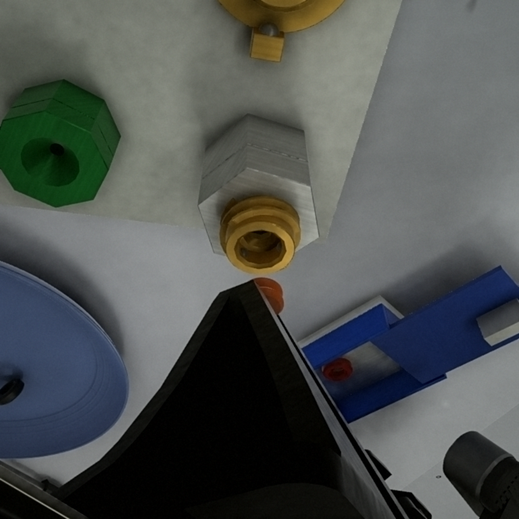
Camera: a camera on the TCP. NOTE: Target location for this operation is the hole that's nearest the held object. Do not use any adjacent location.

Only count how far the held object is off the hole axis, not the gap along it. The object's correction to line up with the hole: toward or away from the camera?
Toward
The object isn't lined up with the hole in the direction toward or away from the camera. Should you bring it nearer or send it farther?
Nearer
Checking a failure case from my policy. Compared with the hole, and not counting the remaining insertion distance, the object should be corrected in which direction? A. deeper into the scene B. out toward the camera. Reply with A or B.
B
